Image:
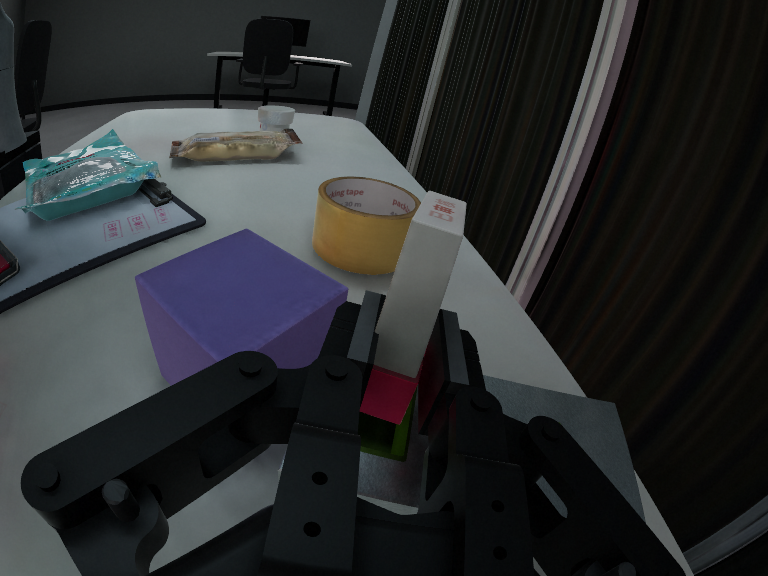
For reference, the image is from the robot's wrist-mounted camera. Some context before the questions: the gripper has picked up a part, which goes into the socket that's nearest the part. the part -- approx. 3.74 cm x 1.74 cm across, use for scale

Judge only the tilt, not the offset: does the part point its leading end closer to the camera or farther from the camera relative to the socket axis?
closer
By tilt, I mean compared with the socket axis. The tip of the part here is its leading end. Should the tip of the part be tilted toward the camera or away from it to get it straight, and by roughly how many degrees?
Away from the camera, 4.9°
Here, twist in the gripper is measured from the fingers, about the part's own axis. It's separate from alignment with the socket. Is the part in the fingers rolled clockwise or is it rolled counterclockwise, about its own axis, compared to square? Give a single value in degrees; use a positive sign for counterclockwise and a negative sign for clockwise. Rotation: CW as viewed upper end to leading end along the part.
-8.7
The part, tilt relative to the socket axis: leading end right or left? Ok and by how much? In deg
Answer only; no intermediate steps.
left, 0.8°
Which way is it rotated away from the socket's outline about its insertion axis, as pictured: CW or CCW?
CW
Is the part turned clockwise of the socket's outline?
Yes.
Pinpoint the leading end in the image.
(387, 378)
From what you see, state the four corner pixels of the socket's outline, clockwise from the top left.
(367, 359), (416, 372), (403, 456), (343, 441)
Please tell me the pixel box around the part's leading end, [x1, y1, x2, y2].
[347, 340, 419, 425]
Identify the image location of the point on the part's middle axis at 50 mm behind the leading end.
(429, 252)
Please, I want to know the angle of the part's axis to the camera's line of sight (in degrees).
46.7°
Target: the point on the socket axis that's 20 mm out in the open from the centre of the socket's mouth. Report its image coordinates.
(395, 370)
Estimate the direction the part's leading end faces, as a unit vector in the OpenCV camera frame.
[-0.23, 0.83, 0.50]
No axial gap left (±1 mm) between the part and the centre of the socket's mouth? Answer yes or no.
no
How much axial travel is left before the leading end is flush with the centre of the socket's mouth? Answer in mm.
15.0 mm
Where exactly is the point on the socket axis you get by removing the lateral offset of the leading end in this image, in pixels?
(392, 379)
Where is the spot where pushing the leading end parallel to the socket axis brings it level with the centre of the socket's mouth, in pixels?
(379, 403)
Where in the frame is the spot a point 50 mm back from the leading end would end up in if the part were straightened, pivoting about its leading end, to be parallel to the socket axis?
(425, 257)
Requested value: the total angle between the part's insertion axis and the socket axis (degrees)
4.9°
